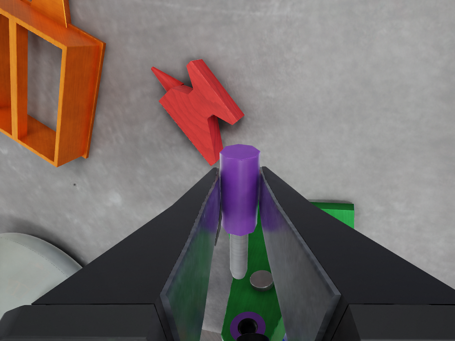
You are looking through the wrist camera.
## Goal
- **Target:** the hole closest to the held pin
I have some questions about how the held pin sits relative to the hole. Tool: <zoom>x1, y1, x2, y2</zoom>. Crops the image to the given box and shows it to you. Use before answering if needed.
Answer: <zoom>170, 201, 310, 341</zoom>
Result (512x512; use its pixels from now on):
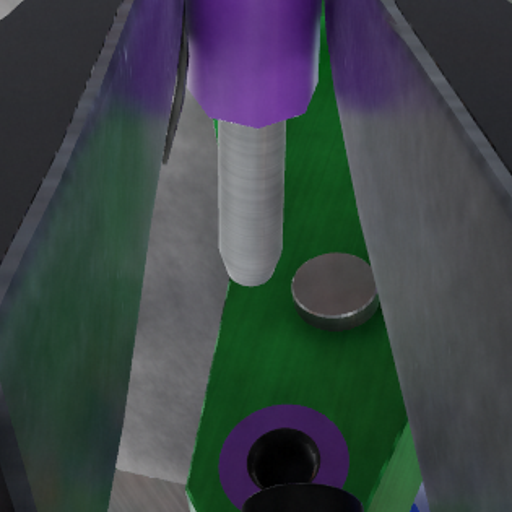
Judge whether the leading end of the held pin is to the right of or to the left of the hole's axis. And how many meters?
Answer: Right, 0.001 m
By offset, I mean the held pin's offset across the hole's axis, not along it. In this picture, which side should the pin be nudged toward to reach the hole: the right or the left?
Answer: It should be nudged toward the left.
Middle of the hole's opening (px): [283, 461]
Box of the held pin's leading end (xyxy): [224, 249, 276, 290]
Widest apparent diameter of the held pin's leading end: 52 px
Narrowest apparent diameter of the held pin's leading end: 40 px
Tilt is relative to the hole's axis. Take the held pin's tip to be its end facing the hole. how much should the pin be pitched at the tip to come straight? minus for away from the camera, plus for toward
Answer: +6°
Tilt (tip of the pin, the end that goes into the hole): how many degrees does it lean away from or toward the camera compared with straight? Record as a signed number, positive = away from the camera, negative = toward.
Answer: 6°
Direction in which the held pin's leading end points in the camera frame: [0.01, 0.89, 0.45]
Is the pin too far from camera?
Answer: Yes
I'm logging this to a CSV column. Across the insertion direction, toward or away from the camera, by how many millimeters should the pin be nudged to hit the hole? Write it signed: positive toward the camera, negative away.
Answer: 3
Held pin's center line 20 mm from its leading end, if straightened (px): [225, 141]
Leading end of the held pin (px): [250, 269]
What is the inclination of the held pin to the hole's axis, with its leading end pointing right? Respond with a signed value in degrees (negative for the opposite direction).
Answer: -9
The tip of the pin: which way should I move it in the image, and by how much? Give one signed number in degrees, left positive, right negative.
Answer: -9°
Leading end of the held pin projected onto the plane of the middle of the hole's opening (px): [284, 443]
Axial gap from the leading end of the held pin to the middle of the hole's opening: 0.031 m
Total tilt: 10°
